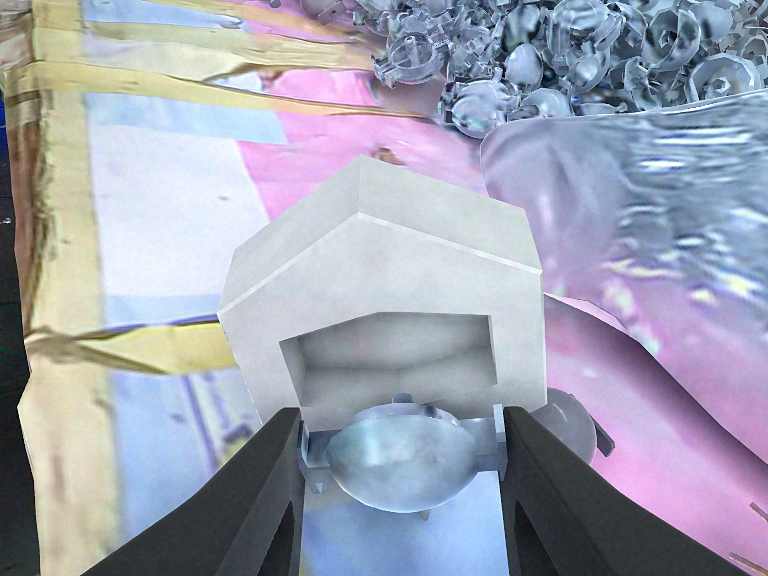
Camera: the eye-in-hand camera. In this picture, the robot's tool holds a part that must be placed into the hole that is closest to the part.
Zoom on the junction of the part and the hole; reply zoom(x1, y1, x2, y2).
zoom(170, 136, 610, 576)
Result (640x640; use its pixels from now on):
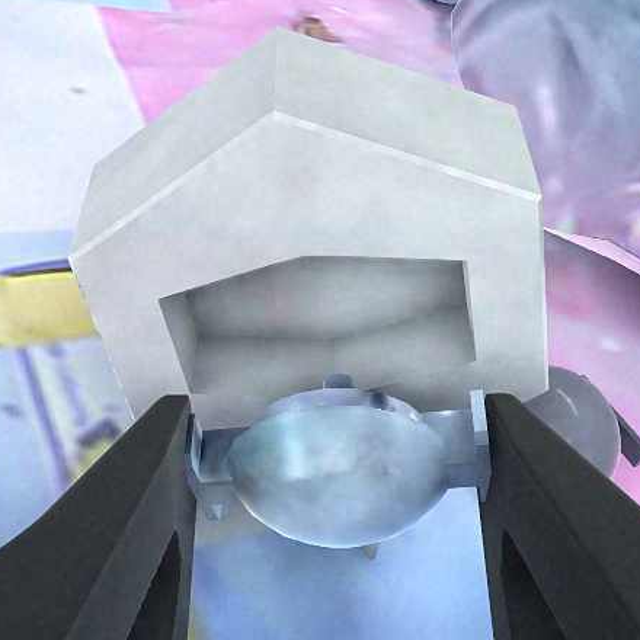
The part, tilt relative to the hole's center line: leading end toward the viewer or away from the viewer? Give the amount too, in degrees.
9 degrees toward
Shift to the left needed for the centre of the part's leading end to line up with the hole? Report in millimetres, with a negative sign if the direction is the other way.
1.9
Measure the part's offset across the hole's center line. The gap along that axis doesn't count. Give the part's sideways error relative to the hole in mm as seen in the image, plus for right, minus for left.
+1.9 mm
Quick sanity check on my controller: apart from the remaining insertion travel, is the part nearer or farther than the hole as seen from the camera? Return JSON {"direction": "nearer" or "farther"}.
{"direction": "farther"}
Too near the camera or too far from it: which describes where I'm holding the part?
Too far from it.
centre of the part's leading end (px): (338, 382)
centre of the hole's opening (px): (321, 330)
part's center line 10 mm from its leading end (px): (339, 459)
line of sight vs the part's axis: 56 degrees
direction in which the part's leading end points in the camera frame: [0.01, -0.73, 0.68]
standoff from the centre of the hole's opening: 2.0 mm
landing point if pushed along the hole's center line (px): (338, 369)
